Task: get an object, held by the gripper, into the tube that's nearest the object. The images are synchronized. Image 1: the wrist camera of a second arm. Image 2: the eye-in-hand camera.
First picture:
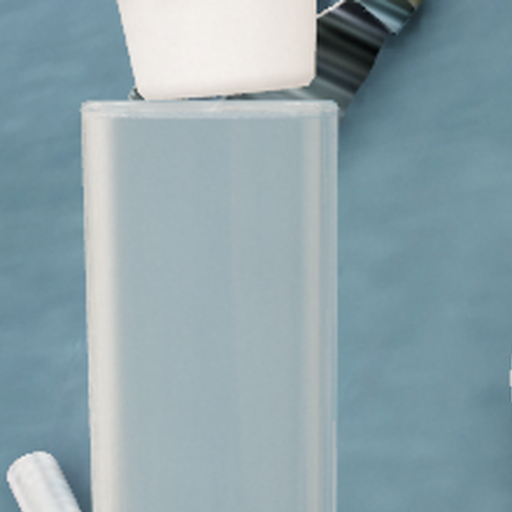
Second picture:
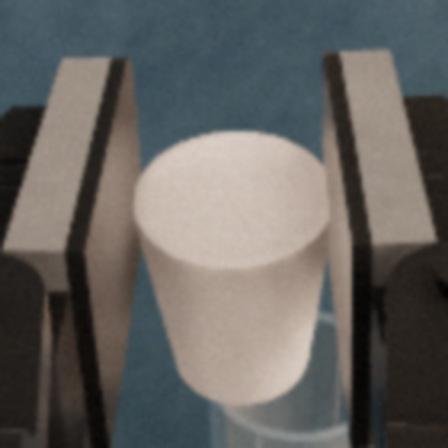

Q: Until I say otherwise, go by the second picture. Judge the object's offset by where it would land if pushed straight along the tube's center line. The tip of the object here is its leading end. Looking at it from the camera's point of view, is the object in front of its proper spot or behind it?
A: behind
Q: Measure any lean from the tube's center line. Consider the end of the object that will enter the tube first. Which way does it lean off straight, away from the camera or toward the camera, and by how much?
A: Away from the camera, 5°
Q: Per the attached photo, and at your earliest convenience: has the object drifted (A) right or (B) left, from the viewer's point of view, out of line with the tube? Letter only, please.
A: B
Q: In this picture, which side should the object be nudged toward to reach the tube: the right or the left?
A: It should be nudged toward the right.
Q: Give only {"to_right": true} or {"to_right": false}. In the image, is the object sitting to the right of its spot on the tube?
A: {"to_right": false}
